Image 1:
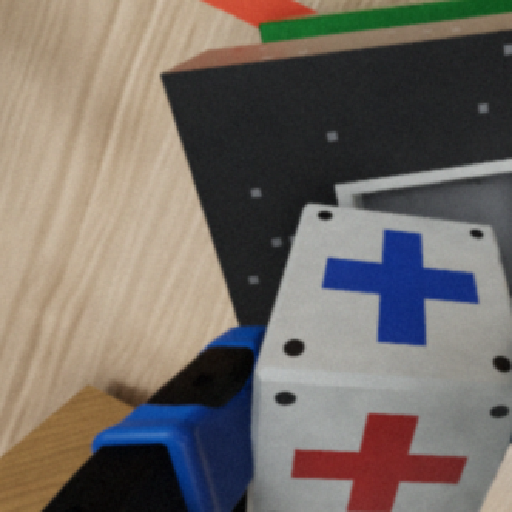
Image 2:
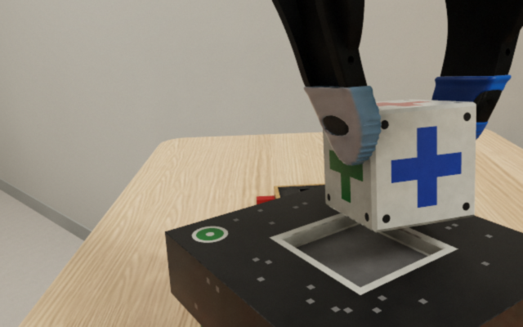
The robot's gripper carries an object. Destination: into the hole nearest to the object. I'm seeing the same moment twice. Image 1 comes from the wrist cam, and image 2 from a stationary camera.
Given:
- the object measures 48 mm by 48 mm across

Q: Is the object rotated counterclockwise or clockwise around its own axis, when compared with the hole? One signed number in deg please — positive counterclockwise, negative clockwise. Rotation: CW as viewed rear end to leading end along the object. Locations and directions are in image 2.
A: -17
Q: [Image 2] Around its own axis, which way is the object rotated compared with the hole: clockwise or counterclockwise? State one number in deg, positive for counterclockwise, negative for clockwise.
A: -17
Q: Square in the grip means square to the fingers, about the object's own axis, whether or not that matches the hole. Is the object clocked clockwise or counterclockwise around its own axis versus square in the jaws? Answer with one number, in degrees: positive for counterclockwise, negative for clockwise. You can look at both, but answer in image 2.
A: -9
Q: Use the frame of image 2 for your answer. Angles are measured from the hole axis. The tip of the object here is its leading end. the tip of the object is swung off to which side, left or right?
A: right
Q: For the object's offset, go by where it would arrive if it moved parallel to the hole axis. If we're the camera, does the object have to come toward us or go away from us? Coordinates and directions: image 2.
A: toward us
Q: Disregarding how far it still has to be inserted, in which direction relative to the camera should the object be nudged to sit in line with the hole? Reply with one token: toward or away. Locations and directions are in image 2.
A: toward
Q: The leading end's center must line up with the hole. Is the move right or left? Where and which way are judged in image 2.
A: left
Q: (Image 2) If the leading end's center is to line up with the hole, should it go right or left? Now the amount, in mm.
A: 14 mm left
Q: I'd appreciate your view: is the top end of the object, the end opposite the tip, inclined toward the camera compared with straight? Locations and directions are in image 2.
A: No
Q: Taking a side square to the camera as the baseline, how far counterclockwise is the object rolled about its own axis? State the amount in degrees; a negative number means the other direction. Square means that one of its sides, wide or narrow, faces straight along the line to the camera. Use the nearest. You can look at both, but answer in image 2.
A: 31
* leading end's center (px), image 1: (388, 281)
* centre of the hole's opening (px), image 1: (449, 257)
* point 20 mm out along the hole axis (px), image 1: (458, 300)
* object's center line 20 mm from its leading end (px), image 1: (385, 343)
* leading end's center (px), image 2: (395, 211)
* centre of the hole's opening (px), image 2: (360, 243)
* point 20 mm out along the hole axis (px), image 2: (361, 201)
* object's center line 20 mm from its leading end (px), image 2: (394, 167)
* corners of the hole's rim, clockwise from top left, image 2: (281, 238), (360, 210), (444, 248), (360, 286)
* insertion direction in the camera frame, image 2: [0.03, 0.95, 0.31]
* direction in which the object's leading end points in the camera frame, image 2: [0.06, 0.98, 0.17]
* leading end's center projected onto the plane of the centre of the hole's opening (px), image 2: (393, 234)
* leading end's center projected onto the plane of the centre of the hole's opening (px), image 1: (387, 258)
